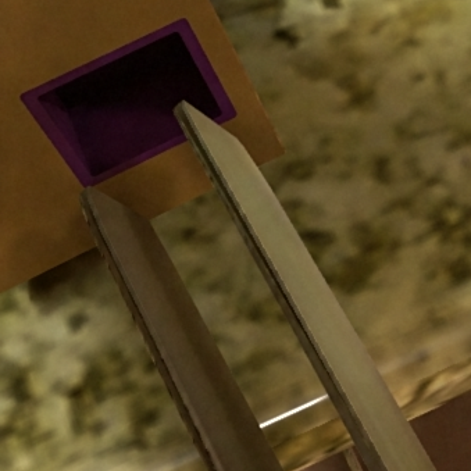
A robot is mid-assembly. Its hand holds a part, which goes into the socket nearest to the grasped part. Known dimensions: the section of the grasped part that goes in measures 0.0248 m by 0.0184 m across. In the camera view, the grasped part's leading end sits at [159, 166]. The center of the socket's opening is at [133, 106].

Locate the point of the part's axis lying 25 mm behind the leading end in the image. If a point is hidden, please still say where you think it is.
[213, 265]

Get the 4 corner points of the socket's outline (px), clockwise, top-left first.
[35, 97], [177, 30], [223, 114], [92, 177]

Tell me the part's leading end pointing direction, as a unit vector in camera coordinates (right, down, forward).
[-0.50, -0.72, 0.48]

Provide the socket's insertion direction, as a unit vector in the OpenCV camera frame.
[-0.44, -0.67, 0.60]

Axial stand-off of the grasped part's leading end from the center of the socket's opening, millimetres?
12.7 mm

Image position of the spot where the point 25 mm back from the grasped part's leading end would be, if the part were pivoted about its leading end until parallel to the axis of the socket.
[198, 256]

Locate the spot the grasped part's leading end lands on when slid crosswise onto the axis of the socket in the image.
[151, 147]

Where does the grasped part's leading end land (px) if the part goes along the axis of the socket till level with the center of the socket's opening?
[141, 124]

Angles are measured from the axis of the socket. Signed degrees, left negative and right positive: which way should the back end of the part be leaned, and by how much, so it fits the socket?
-4°

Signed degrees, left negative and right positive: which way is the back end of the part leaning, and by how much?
+4°

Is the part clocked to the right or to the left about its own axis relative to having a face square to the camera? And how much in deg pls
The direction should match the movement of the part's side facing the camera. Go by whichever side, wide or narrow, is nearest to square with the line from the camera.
23° left

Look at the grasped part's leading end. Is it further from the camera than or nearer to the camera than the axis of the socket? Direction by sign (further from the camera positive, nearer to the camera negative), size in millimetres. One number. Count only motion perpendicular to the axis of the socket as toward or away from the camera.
+4.3

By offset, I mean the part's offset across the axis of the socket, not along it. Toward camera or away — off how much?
4.3 mm away from the camera.

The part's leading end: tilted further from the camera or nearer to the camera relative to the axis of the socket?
Nearer

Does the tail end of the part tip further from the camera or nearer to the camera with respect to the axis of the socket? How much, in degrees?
7° further

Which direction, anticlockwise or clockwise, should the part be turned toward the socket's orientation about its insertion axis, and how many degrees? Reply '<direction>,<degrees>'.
clockwise,19

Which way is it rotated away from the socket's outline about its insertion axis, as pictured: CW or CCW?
CCW

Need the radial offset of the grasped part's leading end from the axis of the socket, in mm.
4.3
